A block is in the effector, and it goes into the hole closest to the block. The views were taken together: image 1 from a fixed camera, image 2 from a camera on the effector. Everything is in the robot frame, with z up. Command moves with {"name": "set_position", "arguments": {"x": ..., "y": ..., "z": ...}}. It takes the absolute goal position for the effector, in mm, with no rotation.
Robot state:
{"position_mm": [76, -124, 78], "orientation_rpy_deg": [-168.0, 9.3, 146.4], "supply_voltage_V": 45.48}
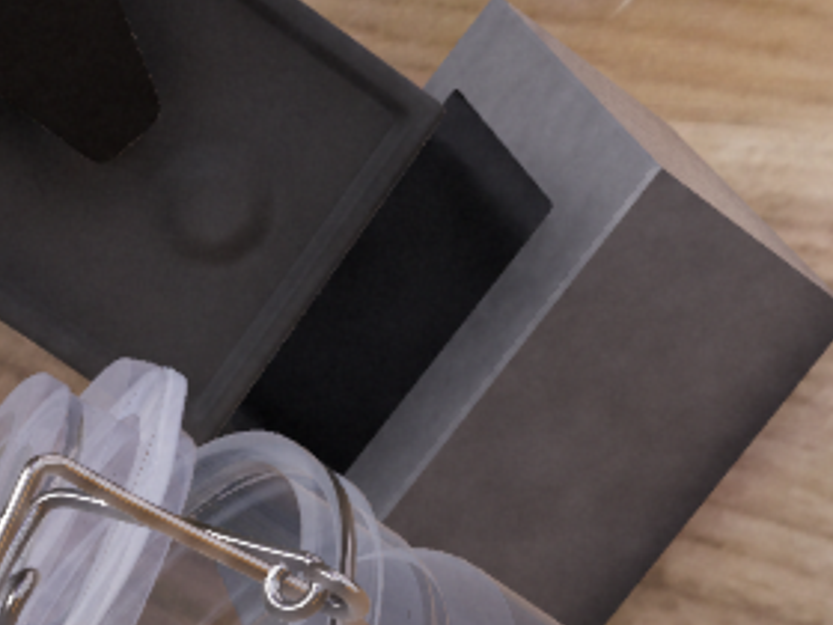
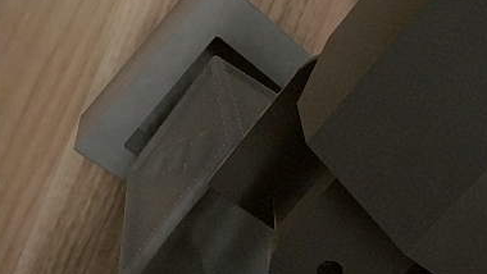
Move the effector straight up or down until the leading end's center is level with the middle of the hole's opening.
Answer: {"name": "set_position", "arguments": {"x": 76, "y": -124, "z": 65}}
